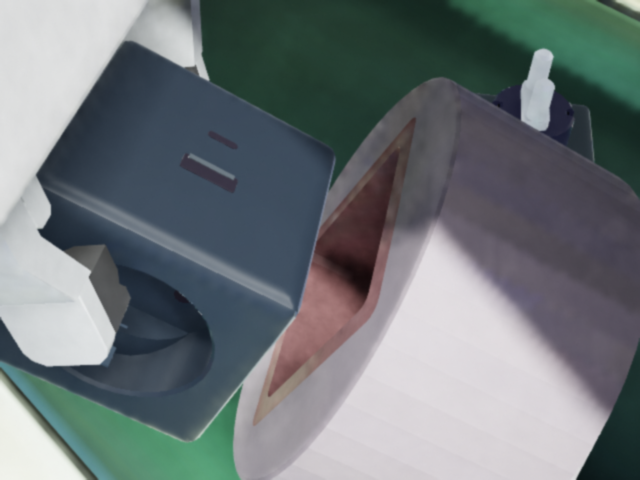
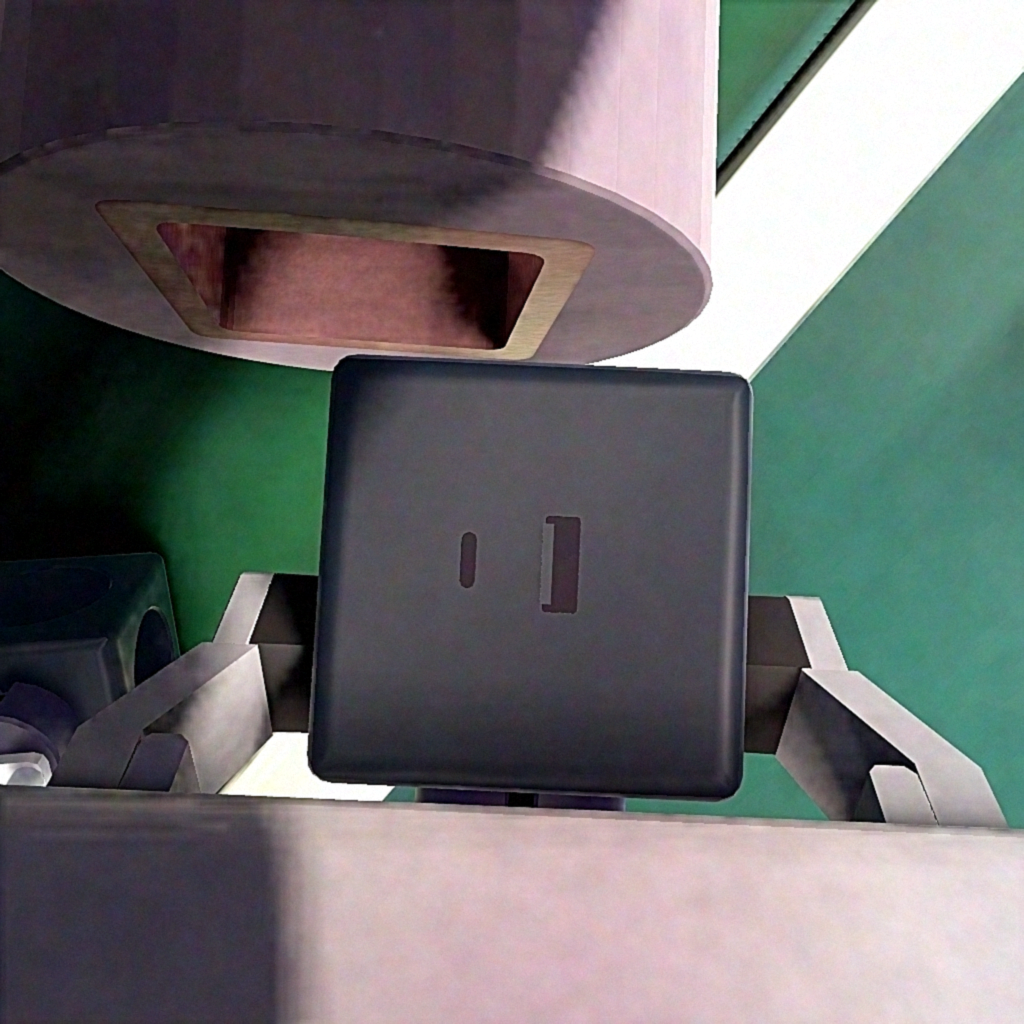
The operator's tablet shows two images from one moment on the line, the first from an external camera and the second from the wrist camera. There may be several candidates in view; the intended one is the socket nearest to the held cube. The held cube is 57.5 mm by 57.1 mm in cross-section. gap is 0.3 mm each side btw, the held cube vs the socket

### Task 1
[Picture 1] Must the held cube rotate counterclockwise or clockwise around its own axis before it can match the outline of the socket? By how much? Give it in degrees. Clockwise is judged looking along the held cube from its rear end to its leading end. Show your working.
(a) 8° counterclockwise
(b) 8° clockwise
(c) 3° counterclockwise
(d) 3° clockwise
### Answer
Across its leading end, its midline runs from (246, 387) to (291, 225)
Matched to the socket, that would run from (239, 394) to (297, 217)
So it's rolled about 8° counterclockwise
So: b
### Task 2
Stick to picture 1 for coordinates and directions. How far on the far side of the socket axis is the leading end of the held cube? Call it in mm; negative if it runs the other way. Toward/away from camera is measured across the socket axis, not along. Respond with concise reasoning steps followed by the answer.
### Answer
Picture 1: leading end at (271, 298), socket at (333, 272)
Picture 2: leading end at (538, 396), socket at (360, 297)
Let g be the gap along the axis, d the offset away from picture 1's camera, and s the offset downward in picture 1
s ≈ 13.1 mm
In picture 1 it looks 10.5 mm out along the axis: 0.97 g + 0.25 d - 0.01 s = 10.5
In picture 2 it looks 29.3 mm across the axis (right is positive): -0.59 d + 0.81 s = 29.3
Solving: g = 19.1 mm, d = -31.7 mm
So: -31.7
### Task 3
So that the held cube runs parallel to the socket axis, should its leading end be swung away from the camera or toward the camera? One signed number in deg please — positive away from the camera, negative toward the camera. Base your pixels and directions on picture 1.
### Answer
1
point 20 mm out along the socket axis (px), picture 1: (270, 240)
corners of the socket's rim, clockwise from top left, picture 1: (402, 141), (366, 303), (265, 401), (309, 249)
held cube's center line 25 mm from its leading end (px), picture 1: (175, 251)
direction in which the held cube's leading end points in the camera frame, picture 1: [0.87, 0.45, 0.21]
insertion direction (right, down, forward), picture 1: [0.87, 0.44, 0.22]
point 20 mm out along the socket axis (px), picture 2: (354, 409)
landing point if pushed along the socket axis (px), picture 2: (543, 282)
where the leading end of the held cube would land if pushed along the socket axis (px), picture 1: (340, 332)
